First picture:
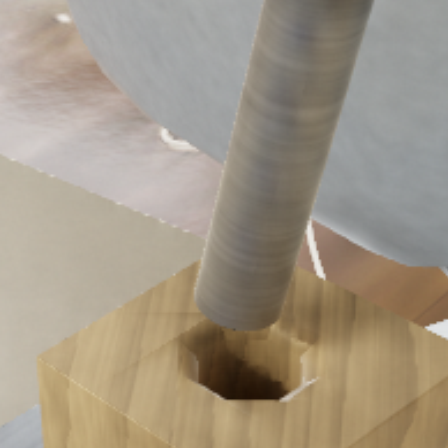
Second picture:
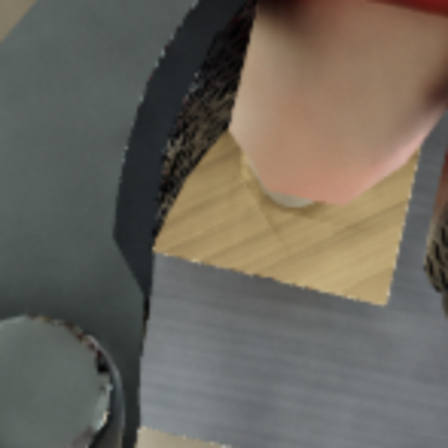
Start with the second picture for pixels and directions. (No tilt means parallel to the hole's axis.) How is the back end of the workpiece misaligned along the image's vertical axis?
Tilted up

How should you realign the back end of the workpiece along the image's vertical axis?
Tilt it down

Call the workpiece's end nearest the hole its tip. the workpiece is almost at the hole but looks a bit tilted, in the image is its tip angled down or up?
its tip is angled down.

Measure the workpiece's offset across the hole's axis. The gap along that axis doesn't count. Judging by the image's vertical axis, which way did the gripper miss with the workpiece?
Down

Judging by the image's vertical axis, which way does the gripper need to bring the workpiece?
Up
